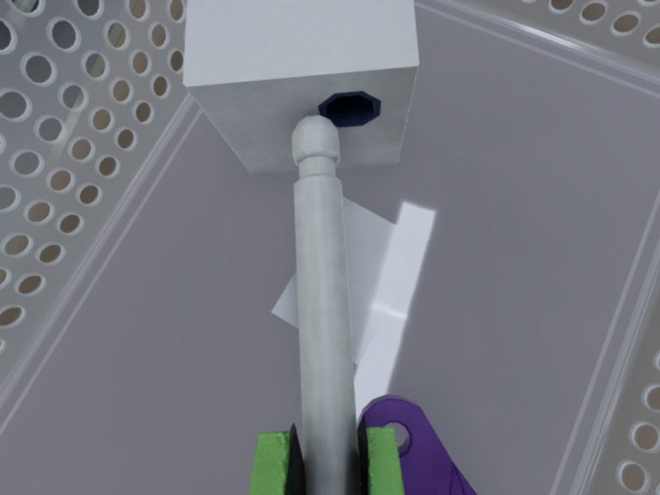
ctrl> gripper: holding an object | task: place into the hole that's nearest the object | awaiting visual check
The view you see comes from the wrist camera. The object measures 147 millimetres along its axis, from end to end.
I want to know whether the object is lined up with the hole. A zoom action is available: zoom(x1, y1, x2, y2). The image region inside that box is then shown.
zoom(200, 60, 410, 270)
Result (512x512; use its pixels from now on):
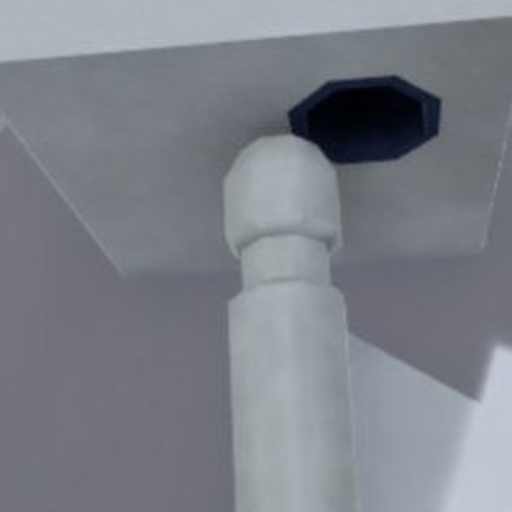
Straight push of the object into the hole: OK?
No. Shift the object 9.6 mm right and 3.2 mm away from the camera. Then push it straight in.
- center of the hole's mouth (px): (365,123)
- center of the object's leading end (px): (280,153)
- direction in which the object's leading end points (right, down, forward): [-0.05, -0.98, 0.19]
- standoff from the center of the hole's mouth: 5.2 mm
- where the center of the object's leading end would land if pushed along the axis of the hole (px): (279,111)
